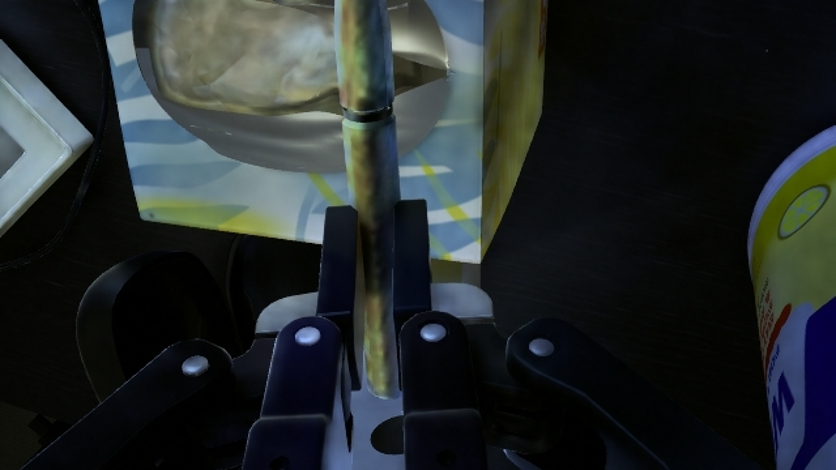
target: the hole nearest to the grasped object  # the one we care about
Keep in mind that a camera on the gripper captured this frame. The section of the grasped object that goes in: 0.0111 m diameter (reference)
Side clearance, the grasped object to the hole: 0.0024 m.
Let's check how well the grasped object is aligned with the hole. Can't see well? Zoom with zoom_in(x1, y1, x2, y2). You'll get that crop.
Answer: zoom_in(240, 180, 530, 470)
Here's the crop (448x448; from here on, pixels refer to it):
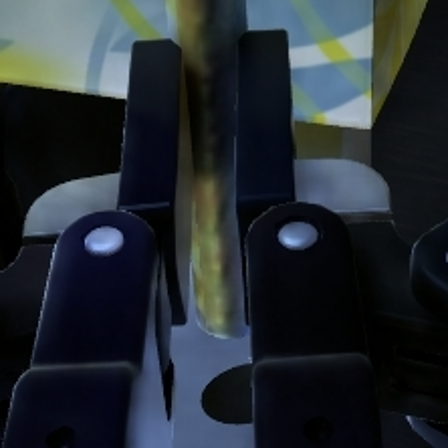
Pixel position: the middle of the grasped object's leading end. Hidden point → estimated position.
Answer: x=231, y=319
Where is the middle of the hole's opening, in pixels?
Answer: x=247, y=392
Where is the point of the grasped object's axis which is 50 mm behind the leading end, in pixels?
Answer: x=209, y=50
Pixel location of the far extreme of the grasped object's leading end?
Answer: x=226, y=297
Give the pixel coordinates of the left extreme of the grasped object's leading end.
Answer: x=196, y=325
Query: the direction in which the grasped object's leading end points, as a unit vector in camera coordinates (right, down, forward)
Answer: [0.04, 0.86, 0.52]
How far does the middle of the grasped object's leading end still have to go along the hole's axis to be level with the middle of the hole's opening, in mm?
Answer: 17 mm
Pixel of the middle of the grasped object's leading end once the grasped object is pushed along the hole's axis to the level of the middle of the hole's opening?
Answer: x=249, y=402
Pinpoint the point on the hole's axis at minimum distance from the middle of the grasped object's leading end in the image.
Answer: x=229, y=310
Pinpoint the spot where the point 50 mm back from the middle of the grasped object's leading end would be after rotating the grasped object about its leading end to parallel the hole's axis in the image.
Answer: x=168, y=38
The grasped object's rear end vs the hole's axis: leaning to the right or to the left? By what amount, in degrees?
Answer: right, 6.2 degrees
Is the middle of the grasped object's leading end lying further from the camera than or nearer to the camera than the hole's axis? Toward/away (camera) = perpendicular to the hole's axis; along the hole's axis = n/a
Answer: nearer
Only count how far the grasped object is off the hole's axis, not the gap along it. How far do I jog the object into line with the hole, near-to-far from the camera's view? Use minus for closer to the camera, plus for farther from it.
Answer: +3 mm
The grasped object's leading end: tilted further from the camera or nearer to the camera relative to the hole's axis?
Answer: further
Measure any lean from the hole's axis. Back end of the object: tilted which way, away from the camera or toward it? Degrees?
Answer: Toward the camera, 7.1°
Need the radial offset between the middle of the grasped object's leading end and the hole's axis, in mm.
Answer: 3 mm
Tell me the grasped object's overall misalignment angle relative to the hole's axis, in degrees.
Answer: 9.4 degrees
